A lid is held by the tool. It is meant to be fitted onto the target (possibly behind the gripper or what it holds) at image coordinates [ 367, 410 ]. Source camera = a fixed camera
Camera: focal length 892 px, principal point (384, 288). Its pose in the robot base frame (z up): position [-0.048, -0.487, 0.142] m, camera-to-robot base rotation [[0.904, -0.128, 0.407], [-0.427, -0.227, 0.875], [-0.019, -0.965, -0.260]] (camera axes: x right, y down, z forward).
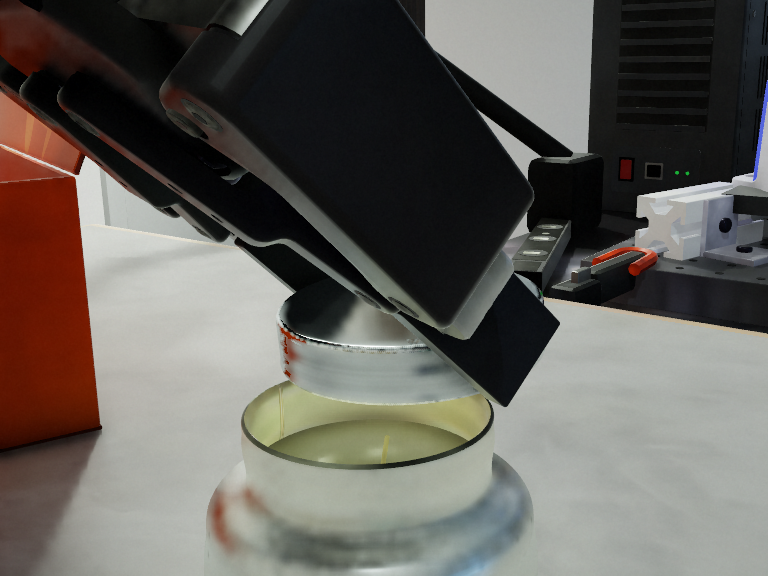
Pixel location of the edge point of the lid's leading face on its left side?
(281, 359)
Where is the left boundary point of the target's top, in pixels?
(240, 412)
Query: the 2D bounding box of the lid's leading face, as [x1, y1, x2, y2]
[280, 305, 546, 406]
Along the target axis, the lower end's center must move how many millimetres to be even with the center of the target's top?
11.3 mm
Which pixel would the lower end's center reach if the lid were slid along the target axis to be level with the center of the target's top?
(412, 392)
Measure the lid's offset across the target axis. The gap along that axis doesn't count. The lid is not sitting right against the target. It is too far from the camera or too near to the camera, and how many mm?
Too far from the camera, by 10.5 mm.
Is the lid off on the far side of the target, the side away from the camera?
Yes
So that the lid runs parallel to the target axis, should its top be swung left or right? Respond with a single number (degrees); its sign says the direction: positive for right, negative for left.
4
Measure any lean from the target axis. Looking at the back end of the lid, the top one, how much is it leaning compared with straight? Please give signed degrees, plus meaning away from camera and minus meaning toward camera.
-3°
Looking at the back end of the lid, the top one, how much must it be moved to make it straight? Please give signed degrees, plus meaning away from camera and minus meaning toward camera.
+3°
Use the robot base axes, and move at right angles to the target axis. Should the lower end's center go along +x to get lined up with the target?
no
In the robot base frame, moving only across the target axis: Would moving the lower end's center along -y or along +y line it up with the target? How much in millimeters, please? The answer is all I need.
-y, 4.9 mm
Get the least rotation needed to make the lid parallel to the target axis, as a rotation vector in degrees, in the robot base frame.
[-1, 4, 0]
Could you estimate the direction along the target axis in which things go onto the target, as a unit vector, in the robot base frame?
[0.00, 0.00, -1.00]
